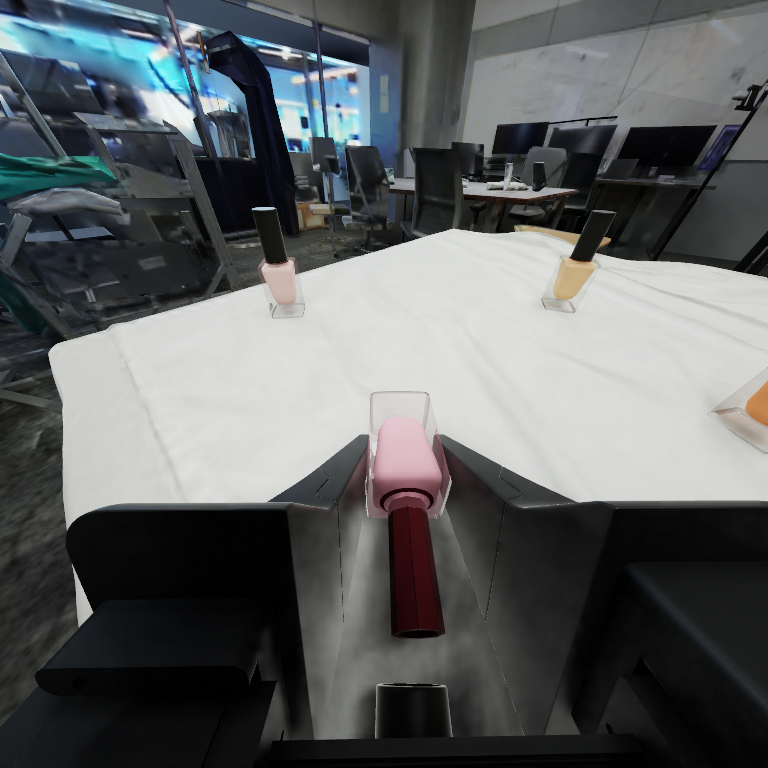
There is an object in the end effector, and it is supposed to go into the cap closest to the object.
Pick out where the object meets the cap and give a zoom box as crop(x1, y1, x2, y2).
crop(270, 430, 590, 750)
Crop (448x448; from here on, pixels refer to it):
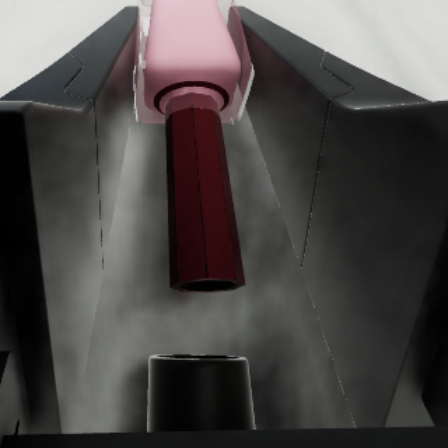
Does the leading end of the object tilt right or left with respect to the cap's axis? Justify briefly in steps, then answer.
Leading end at (207, 286)
50 mm back along its center line: (185, 39)
If it were straight, that would be at (191, 30)
The difference has a component of 6.0 px left
At about 3.59 px/mm, that's 6.0 / 3.59 = 1.7 mm
Its back end leans asin(1.7 / 50) = 2° that way, so its leading end points right
So: right
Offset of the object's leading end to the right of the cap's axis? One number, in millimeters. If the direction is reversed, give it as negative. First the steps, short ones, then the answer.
Leading end at (207, 286), cap at (197, 356)
Gap along the axis ≈ 8.1 mm
Pushed straight in, it lands at (212, 360)
Its miss has a component of 14.2 px right
Scale that way ≈ 6.19 px/mm
Offset = 14.2 / 6.19 = 2.3 mm
So: +2.3
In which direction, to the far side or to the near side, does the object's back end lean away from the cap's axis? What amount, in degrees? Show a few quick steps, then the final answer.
If it were straight, the object would be seen about 93° from end-on
It's seen about 98° from end-on
Its back end leans 98 - 93 = 5° to the far side, so its leading end points to the near side
So: 5 deg to the far side
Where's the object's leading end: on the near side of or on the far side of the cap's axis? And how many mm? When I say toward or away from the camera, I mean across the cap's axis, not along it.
Hard to tell from this view: somewhere between 24.0 mm to the near side and 4.0 mm to the near side. I'd look again from closer, or from another side.
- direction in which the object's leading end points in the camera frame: [0.02, 0.60, -0.80]
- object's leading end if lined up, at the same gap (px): (194, 290)
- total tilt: 5 deg
